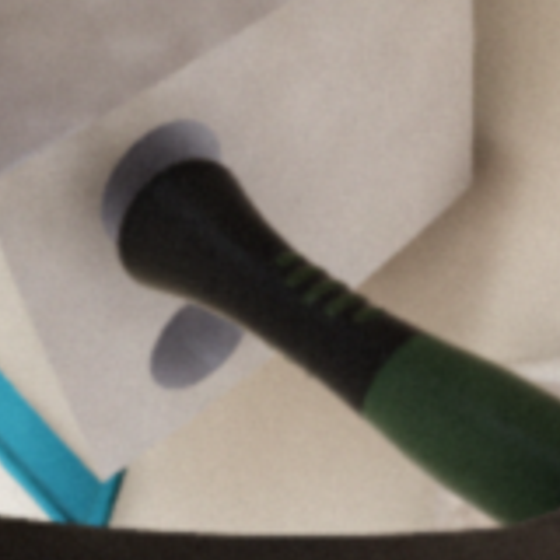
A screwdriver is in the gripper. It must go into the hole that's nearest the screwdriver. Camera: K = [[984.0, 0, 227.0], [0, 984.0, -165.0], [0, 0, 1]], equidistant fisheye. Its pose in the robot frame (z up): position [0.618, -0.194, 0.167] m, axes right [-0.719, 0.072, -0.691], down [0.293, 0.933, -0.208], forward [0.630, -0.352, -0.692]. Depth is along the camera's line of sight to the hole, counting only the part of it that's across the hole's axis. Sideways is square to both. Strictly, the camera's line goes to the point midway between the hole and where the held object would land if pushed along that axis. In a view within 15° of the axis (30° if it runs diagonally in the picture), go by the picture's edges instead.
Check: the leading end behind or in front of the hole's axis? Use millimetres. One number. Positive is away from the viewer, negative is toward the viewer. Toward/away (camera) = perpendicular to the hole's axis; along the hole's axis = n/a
-2
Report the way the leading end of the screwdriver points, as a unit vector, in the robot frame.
[0.86, -0.50, 0.01]
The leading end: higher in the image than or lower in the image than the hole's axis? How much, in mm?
2 mm lower
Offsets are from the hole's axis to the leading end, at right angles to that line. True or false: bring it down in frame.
False
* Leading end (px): (166, 214)
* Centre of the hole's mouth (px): (163, 187)
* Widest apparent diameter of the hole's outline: 150 px
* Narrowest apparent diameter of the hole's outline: 97 px
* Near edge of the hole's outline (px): (123, 155)
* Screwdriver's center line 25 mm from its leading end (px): (313, 320)
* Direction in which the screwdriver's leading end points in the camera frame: [-0.66, -0.22, 0.72]
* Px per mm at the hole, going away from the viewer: 5.0
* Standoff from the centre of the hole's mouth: 4 mm
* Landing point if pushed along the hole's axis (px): (145, 197)
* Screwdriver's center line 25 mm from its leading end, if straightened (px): (312, 322)
